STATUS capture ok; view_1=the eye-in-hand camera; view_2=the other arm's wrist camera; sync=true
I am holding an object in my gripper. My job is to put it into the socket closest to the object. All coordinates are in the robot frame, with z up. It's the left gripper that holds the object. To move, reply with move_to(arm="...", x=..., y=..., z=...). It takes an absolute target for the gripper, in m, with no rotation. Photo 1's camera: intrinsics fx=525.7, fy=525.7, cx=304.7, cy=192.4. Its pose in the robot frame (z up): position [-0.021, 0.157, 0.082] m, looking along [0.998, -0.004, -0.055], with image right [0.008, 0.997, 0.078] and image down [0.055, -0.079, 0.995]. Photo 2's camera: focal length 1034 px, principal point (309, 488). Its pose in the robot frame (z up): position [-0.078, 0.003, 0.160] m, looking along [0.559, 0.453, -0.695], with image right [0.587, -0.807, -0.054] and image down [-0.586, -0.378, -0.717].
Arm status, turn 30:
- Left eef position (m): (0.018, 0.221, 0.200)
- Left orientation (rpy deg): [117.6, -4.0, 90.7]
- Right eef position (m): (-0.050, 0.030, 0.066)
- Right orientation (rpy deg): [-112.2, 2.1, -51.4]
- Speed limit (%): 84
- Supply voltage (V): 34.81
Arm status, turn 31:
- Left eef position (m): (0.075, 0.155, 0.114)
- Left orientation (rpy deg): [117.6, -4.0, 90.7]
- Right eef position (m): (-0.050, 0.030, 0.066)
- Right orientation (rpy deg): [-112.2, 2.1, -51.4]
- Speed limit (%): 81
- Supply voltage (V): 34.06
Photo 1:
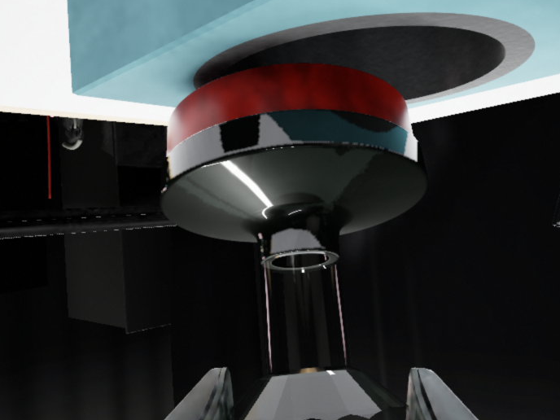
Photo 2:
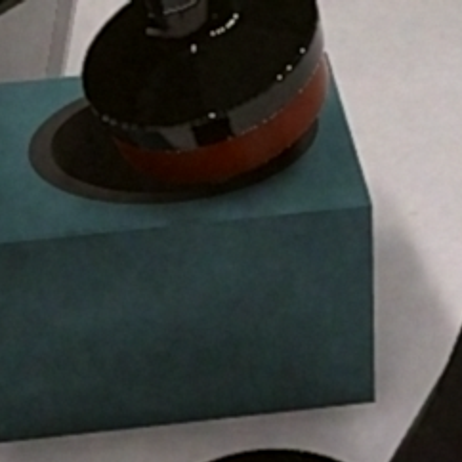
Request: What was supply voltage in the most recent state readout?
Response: 34.06 V

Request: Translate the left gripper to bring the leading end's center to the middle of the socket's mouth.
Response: move_to(arm="left", x=0.074, y=0.170, z=0.104)
